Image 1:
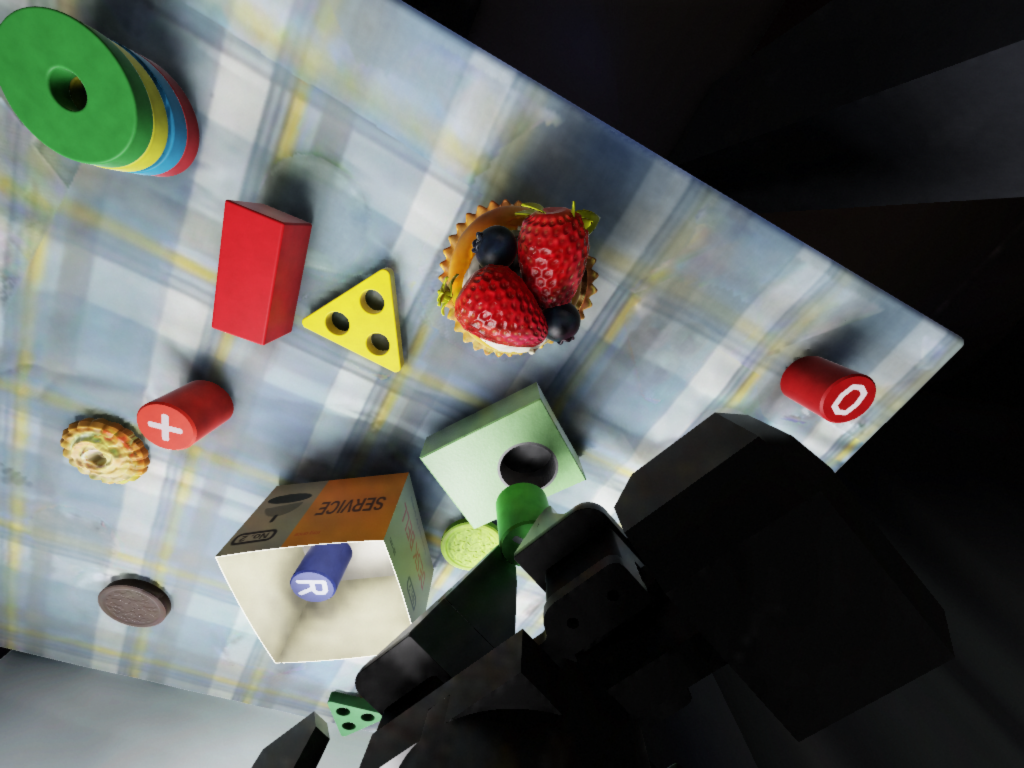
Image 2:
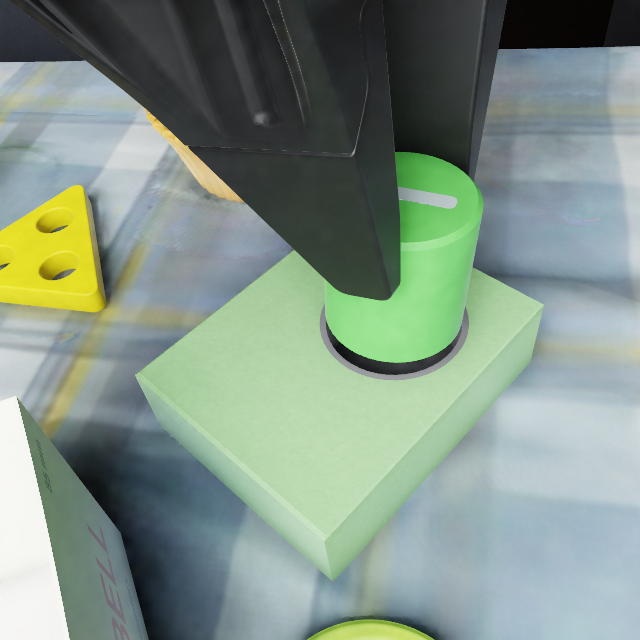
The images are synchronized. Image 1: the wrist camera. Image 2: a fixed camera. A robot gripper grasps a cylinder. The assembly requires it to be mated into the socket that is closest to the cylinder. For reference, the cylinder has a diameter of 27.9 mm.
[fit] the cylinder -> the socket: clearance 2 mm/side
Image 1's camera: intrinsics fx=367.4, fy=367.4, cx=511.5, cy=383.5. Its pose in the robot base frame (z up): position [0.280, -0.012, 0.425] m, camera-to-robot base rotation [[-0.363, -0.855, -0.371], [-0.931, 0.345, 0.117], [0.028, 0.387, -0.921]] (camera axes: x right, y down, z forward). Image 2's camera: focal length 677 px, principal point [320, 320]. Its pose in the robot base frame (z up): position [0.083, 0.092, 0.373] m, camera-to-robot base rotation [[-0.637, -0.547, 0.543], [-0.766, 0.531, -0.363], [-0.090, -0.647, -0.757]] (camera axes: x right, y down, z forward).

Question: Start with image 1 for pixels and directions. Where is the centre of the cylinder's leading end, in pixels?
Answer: [521, 503]
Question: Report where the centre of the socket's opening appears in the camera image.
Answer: [527, 468]
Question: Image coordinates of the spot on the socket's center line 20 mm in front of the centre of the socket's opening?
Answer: [530, 491]
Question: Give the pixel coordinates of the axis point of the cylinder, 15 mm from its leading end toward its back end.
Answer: [525, 522]
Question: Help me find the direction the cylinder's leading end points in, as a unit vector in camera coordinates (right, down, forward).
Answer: [-0.10, -0.37, 0.93]
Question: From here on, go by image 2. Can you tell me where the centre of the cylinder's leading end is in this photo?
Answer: [393, 313]
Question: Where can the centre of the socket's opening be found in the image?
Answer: [393, 319]
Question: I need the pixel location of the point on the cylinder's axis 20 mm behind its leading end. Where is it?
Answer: [398, 238]
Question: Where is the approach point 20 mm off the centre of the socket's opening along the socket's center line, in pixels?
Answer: [392, 258]
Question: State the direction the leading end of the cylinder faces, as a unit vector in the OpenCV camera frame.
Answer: [0.03, 0.68, 0.73]
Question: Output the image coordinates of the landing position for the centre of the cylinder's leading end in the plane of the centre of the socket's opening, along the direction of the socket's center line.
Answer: [393, 359]
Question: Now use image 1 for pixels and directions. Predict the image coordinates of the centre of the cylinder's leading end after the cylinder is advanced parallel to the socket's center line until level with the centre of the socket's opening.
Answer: [519, 484]
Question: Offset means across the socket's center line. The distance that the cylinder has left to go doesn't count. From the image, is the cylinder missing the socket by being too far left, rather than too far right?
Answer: Yes
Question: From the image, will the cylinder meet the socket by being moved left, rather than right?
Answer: No
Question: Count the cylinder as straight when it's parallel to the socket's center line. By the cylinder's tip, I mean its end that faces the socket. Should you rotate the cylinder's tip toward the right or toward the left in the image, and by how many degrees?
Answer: Toward the right, 4°
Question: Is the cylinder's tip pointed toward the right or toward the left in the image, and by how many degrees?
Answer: Toward the left, 4°
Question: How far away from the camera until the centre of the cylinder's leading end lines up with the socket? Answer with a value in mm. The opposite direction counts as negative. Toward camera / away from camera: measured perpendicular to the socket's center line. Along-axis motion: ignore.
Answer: -10.5
